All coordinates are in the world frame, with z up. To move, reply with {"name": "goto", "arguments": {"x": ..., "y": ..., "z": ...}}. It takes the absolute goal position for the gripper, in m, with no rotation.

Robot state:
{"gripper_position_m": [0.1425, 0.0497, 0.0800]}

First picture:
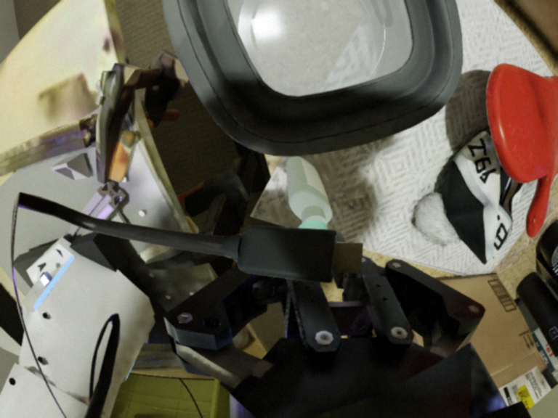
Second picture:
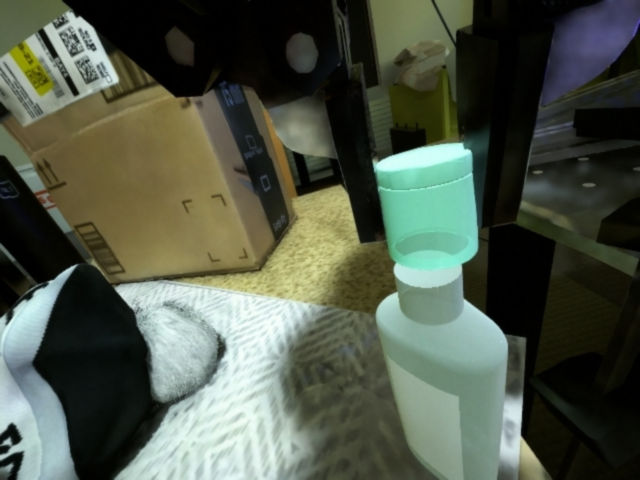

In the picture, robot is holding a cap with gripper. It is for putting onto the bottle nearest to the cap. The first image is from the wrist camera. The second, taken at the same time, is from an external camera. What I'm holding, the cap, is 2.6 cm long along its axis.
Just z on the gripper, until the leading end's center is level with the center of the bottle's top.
{"name": "goto", "arguments": {"x": 0.1425, "y": 0.0497, "z": 0.0758}}
